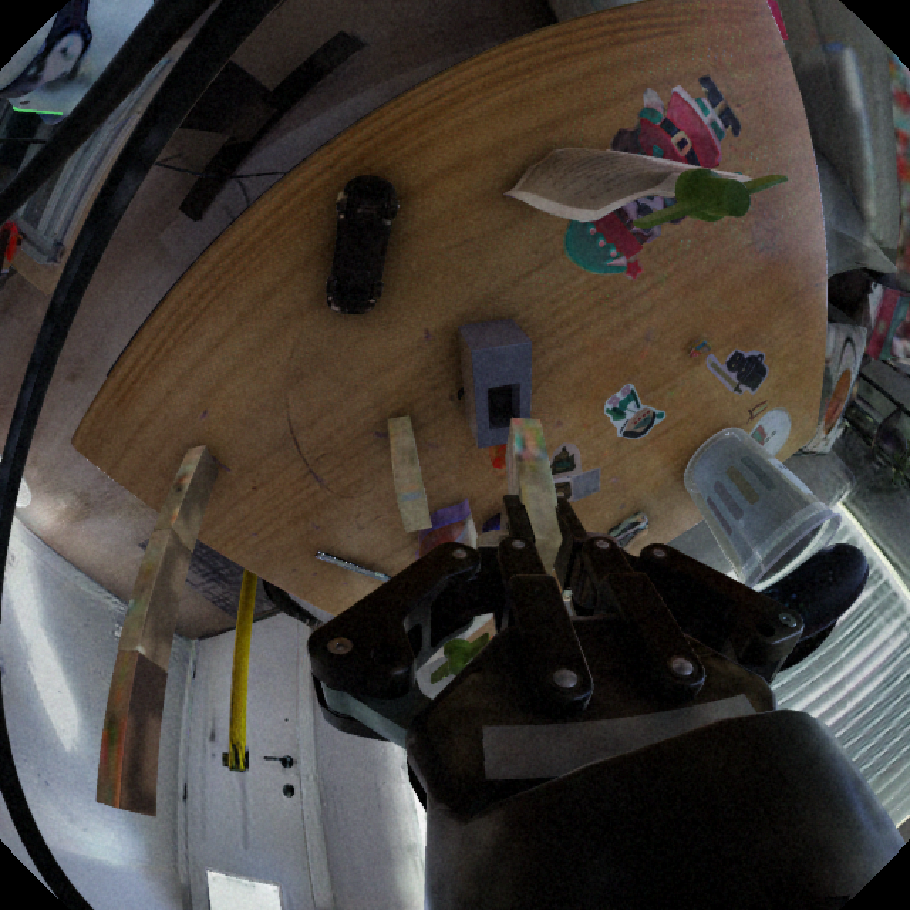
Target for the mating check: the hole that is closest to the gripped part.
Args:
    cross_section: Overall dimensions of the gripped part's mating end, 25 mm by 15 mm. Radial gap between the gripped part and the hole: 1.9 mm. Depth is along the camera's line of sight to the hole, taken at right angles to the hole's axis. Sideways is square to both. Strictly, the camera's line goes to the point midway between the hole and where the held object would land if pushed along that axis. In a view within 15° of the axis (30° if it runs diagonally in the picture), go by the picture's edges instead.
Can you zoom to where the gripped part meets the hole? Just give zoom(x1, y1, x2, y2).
zoom(400, 360, 650, 610)
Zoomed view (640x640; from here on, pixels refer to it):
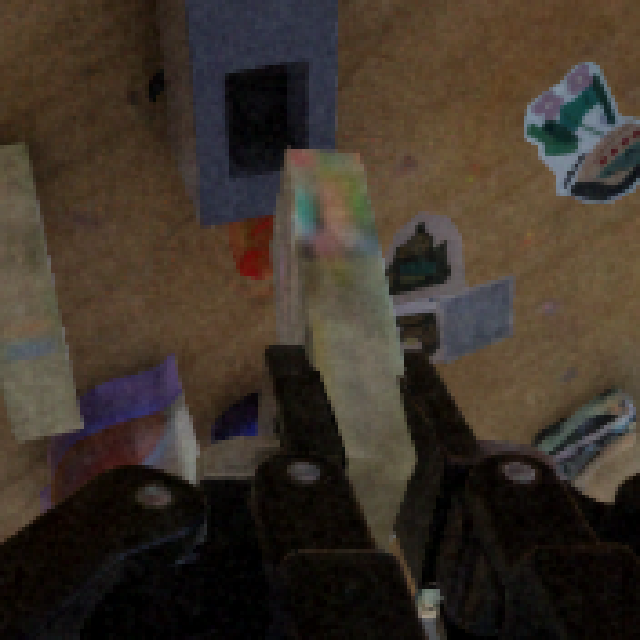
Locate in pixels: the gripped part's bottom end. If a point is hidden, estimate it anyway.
(313, 200)
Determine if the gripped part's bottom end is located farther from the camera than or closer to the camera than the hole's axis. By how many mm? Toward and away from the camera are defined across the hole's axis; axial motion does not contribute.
0.7 mm closer
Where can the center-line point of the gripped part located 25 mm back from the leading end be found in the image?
(326, 283)
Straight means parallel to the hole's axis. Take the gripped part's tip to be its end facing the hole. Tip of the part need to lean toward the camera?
Yes
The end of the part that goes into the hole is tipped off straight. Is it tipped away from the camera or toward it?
away
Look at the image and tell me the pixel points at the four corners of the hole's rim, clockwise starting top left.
(224, 73), (308, 59), (307, 165), (229, 180)
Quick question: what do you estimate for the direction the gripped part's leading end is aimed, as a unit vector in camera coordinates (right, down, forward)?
[0.03, -0.64, 0.77]
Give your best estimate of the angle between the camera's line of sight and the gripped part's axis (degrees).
38
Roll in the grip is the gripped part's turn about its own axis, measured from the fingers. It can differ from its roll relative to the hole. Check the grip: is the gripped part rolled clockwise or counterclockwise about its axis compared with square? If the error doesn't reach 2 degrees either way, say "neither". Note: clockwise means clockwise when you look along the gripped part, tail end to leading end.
neither
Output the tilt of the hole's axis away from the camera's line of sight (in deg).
37
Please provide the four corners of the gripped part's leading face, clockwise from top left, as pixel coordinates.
(284, 146), (360, 151), (340, 249), (269, 246)
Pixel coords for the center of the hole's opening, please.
(267, 121)
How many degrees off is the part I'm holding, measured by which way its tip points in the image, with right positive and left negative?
11°
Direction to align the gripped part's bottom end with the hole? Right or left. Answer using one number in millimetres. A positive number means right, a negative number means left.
-0.8
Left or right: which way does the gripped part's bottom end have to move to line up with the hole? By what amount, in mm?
0.8 mm left
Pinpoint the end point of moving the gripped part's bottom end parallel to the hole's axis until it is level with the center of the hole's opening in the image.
(270, 117)
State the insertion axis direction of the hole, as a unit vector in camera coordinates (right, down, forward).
[-0.19, -0.63, 0.76]
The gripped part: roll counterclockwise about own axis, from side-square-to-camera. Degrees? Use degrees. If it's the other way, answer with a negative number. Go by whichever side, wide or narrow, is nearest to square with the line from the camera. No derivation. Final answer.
-15
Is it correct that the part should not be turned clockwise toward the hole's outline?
Yes
